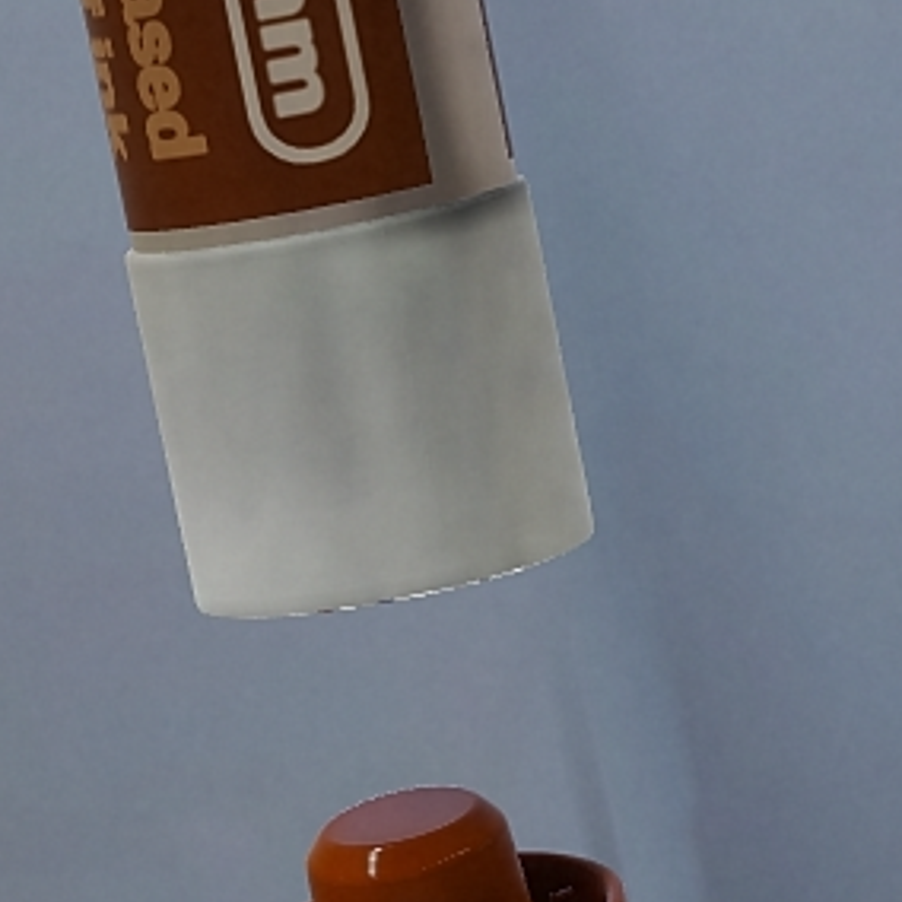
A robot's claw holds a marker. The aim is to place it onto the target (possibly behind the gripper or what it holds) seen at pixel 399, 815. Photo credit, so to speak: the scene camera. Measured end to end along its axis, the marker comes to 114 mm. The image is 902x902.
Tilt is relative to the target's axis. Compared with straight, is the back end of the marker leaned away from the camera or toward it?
Away from the camera
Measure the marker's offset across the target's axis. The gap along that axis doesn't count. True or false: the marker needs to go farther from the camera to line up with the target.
False
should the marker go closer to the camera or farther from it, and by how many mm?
closer to the camera, 2.8 mm
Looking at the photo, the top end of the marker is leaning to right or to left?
right
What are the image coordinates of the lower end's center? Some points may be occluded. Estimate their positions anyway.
[396, 572]
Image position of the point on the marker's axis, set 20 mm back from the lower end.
[308, 127]
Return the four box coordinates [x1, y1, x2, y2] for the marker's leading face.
[197, 525, 594, 621]
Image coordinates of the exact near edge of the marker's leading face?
[406, 600]
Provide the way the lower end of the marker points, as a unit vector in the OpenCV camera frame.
[0.18, 0.97, 0.19]
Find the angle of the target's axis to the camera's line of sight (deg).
71°
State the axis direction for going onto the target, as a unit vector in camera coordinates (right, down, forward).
[0.20, 0.92, 0.33]
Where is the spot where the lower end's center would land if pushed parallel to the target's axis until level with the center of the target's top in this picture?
[447, 783]
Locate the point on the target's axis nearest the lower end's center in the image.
[347, 602]
